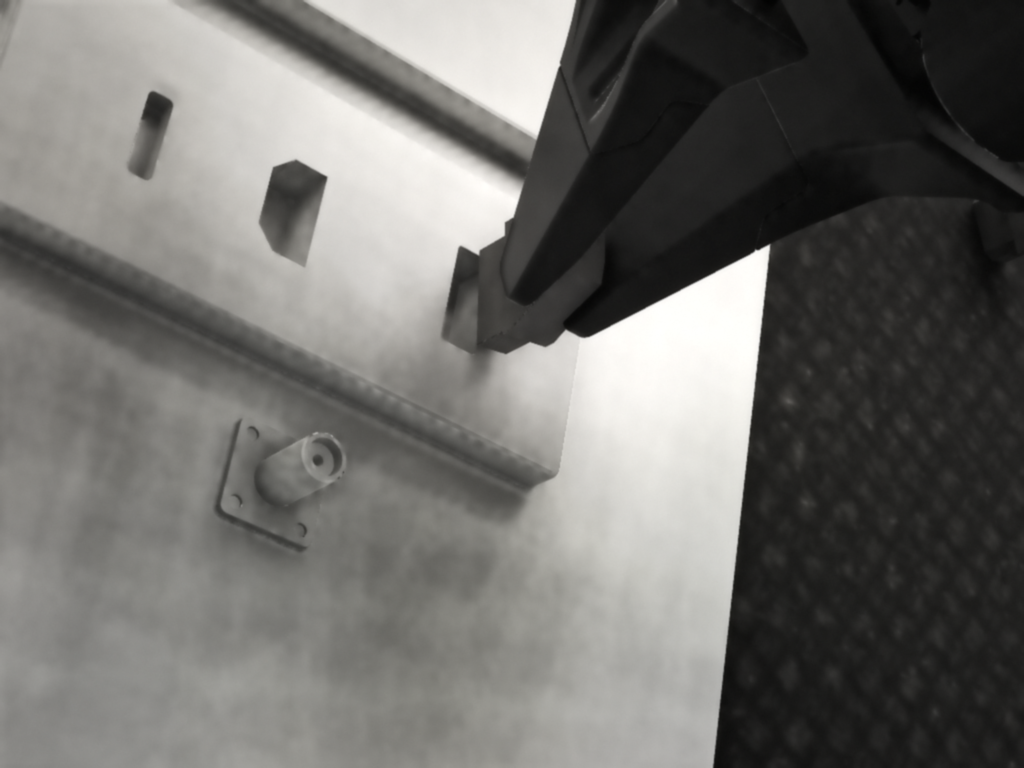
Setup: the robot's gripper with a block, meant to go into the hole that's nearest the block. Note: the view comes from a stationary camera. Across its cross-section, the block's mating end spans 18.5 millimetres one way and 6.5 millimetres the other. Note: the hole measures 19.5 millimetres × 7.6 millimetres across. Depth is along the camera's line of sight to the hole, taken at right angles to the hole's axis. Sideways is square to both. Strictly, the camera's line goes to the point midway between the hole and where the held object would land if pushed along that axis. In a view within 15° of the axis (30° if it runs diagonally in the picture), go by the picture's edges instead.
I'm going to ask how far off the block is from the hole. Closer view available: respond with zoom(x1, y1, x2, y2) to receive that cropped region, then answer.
zoom(390, 210, 580, 400)
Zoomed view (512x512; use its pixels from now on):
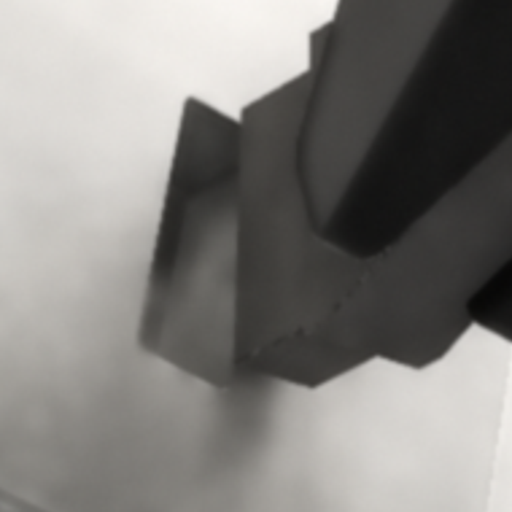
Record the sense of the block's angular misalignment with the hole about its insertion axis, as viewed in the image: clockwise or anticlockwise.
anticlockwise
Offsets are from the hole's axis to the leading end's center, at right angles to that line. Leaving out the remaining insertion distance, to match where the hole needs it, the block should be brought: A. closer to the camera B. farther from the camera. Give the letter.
A
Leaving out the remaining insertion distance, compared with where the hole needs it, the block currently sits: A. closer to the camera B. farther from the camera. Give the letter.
B
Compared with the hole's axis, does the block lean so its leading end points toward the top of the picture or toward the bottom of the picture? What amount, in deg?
1° up
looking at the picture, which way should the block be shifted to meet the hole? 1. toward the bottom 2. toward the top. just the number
2
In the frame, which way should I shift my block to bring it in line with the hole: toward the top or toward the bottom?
top
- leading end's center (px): [277, 247]
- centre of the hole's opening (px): [208, 242]
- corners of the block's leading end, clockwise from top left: [240, 107], [319, 134], [314, 389], [233, 364]
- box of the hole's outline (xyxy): [136, 93, 277, 392]
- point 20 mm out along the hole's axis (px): [393, 135]
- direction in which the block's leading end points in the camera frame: [-0.60, 0.29, 0.74]
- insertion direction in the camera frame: [-0.60, 0.30, 0.74]
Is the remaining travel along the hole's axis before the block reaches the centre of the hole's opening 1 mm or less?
no
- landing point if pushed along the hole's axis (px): [252, 261]
